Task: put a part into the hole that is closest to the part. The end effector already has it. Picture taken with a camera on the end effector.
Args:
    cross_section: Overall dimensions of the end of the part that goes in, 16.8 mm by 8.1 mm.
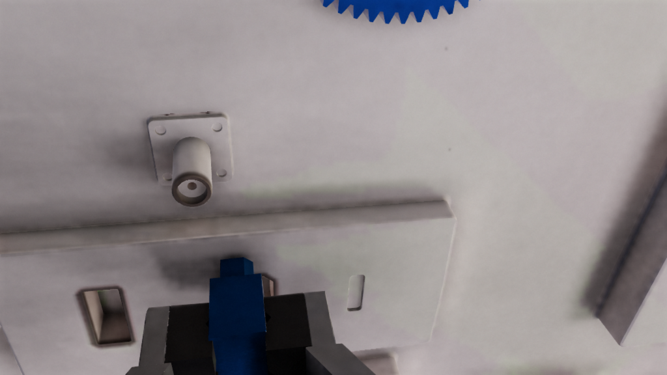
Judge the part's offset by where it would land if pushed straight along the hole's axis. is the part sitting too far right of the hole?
no
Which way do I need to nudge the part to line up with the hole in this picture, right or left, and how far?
Right, 3 mm
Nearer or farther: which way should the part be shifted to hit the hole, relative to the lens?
Farther
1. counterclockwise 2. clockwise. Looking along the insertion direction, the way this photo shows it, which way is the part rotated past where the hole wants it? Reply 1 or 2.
1
